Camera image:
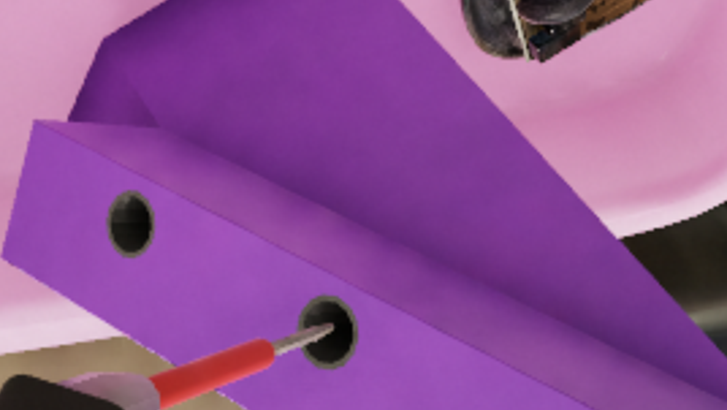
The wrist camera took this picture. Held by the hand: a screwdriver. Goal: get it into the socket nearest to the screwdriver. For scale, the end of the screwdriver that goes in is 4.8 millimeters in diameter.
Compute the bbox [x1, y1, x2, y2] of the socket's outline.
[301, 301, 353, 363]

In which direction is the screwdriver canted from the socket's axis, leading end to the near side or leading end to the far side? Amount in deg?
7.1° to the far side

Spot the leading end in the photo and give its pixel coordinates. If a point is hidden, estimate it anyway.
[331, 326]

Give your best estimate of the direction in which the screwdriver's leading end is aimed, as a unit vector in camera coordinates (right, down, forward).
[0.55, -0.23, 0.80]

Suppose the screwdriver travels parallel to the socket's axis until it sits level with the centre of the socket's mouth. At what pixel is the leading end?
[343, 325]

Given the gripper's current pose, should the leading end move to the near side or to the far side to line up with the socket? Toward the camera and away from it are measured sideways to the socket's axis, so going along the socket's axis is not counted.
Far side

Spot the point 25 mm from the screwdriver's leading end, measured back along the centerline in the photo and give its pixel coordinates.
[252, 356]

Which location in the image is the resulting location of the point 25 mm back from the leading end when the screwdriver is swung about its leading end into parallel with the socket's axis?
[232, 335]

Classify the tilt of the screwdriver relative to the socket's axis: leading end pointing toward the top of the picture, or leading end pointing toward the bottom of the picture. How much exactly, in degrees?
7.7° up

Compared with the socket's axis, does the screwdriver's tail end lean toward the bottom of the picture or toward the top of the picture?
Down

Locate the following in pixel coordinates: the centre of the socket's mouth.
[327, 332]

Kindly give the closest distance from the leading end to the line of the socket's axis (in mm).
3.5
